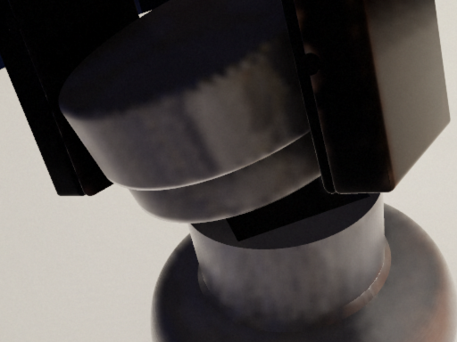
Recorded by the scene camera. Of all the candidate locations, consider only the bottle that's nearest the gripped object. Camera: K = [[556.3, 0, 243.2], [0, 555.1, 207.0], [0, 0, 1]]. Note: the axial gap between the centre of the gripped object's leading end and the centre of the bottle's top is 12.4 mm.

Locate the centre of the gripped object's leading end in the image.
(249, 134)

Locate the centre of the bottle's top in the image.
(279, 183)

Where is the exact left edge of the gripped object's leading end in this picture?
(135, 181)

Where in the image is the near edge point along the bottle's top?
(292, 247)

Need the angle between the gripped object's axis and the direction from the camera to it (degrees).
63.9

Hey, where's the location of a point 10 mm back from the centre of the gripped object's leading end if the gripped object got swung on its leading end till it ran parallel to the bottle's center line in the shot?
(237, 67)

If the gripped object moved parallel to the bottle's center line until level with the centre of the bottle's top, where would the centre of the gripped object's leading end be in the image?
(262, 204)

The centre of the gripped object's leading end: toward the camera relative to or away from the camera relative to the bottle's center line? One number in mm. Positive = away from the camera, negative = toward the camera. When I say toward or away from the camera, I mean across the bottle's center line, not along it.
-5.0

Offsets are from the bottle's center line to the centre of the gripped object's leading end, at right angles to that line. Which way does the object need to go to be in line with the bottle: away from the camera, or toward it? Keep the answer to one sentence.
It needs to go away from the camera.

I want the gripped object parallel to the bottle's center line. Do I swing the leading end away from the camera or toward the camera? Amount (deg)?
1.1° away
